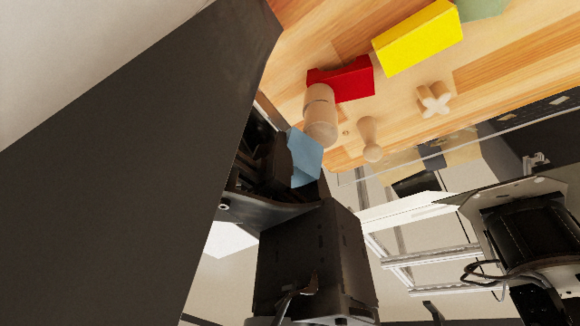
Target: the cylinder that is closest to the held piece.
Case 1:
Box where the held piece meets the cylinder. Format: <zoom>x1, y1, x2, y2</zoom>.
<zoom>230, 70, 370, 210</zoom>
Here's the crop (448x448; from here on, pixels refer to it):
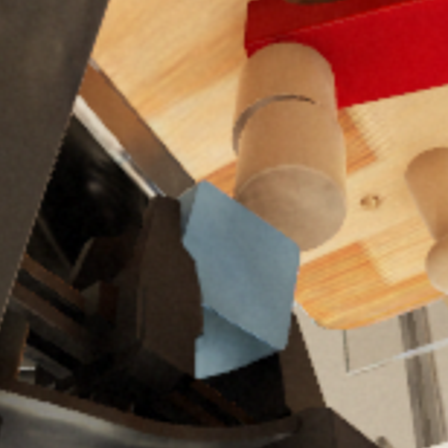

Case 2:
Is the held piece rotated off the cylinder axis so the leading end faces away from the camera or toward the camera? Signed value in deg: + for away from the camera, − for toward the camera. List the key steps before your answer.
If it were straight, the held piece would be seen about 41° from end-on
It's seen about 52° from end-on
Its tail end leans 52 - 41 = 11° away from the camera, so its leading end points toward the camera
Answer: -11

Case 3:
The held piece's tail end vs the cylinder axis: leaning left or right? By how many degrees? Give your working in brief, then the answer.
Leading end at (212,238)
10 mm back along its center line: (203,272)
If it were straight, that would be at (208,267)
The difference has a component of 5.1 px left
At about 4.45 px/mm, that's 5.1 / 4.45 = 1.1 mm
Its tail end leans asin(1.1 / 10) = 6° that way, so its leading end points right
Answer: left, 6°

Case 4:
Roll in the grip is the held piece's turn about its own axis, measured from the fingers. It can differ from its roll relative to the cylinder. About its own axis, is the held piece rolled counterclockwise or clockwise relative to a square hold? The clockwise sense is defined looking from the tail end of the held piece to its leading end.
counterclockwise

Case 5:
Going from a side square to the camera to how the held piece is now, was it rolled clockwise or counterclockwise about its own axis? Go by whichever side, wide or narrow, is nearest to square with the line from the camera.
clockwise

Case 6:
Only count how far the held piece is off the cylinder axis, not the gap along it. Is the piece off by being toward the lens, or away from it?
Toward the lens, 4.0 mm.

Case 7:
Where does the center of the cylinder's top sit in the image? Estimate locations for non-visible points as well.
(289,213)

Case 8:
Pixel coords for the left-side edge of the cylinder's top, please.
(231,210)

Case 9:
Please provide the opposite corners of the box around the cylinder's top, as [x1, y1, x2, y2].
[232, 167, 346, 255]

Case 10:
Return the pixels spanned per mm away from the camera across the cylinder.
3.1

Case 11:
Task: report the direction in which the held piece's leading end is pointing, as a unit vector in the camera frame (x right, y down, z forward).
[0.21, -0.81, 0.54]

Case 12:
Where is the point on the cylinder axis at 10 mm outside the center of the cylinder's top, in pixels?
(288,239)

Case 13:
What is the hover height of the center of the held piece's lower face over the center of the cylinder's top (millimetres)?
15.6 mm

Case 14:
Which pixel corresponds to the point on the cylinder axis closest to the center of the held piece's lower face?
(288,255)

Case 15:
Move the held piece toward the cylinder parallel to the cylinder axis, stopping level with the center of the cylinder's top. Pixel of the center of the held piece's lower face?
(217,197)

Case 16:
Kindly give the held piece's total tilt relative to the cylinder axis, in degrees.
13°
